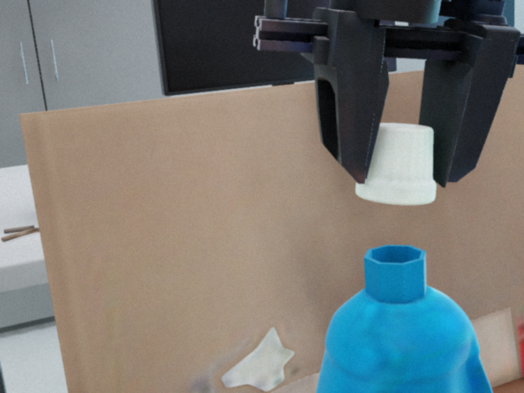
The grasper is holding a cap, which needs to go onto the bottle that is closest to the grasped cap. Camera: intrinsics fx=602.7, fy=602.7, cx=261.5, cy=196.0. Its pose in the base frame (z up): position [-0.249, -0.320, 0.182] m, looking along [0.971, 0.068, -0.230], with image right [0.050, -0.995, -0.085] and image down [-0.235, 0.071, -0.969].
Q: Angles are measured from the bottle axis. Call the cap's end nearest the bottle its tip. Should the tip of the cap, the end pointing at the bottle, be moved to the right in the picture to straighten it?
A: Yes

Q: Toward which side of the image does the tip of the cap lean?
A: Left

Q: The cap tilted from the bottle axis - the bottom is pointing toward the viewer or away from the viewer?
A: toward

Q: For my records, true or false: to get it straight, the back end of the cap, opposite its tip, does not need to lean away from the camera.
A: True

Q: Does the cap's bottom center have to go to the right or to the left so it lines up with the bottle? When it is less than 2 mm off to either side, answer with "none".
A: none

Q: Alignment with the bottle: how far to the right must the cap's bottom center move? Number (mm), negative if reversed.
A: -0.6

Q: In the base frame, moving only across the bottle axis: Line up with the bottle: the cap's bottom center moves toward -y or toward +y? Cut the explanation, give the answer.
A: +y

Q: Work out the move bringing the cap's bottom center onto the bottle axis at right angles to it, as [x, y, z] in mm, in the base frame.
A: [-4.4, 1.2, 0.0]

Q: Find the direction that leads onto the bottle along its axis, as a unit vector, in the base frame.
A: [0.00, 0.00, -1.00]

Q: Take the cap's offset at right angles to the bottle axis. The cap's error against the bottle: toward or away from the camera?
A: Away

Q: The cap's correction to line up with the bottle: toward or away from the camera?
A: Toward
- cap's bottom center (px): [394, 197]
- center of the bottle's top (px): [394, 254]
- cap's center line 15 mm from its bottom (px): [398, 152]
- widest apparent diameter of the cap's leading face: 80 px
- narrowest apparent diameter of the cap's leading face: 15 px
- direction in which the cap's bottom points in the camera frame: [-0.04, 0.98, 0.21]
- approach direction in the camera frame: [0.09, 0.97, 0.23]
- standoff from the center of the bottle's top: 18.3 mm
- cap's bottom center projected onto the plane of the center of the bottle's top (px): [396, 249]
